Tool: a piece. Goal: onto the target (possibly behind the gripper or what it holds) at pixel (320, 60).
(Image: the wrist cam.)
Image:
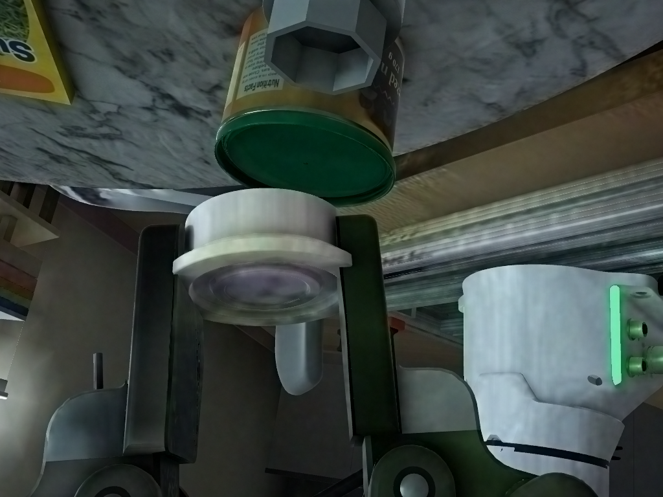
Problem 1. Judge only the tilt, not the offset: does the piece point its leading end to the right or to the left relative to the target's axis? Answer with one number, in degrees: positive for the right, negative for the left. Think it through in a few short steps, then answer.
Leading end at (265, 226)
10 mm back along its center line: (266, 277)
If it were straight, that would be at (255, 279)
The difference has a component of 10.6 px to the right
At about 5.74 px/mm, that's 10.6 / 5.74 = 1.8 mm
Its tail end leans asin(1.8 / 10) = 10° that way, so its leading end points to the left
Final answer: -10
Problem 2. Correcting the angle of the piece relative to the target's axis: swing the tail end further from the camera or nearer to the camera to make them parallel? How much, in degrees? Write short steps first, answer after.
If it were straight, the piece would be seen about 70° from end-on
It's seen about 62° from end-on
Its tail end leans 70 - 62 = 8° nearer to the camera, so its leading end points further from the camera
Final answer: further, 8°
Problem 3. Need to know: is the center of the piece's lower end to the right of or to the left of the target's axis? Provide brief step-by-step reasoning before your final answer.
Leading end at (265, 226), target at (320, 60)
Gap along the axis ≈ 35.1 mm
Pushed straight on, it lands at (297, 63)
Its miss has a component of 22.7 px to the left
Scale that way ≈ 5.12 px/mm
Offset = 22.7 / 5.12 = 4.4 mm
Final answer: left
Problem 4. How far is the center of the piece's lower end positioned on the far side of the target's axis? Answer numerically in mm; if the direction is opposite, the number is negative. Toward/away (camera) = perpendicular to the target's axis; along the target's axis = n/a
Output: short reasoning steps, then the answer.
Leading end at (265, 226), target at (320, 60)
Gap along the axis ≈ 35.1 mm
Pushed straight on, it lands at (297, 63)
Its miss has a component of 7.1 px further from the camera
Scale that way ≈ 2.95 px/mm
Offset = 7.1 / 2.95 = 2.4 mm
Final answer: 2.4
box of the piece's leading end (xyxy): [185, 185, 344, 260]
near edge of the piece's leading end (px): (269, 185)
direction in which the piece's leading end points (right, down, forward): [-0.06, -0.90, 0.44]
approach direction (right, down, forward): [0.15, -0.93, 0.33]
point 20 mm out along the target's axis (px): (304, 151)
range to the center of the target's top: 13.8 cm
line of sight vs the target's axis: 56°
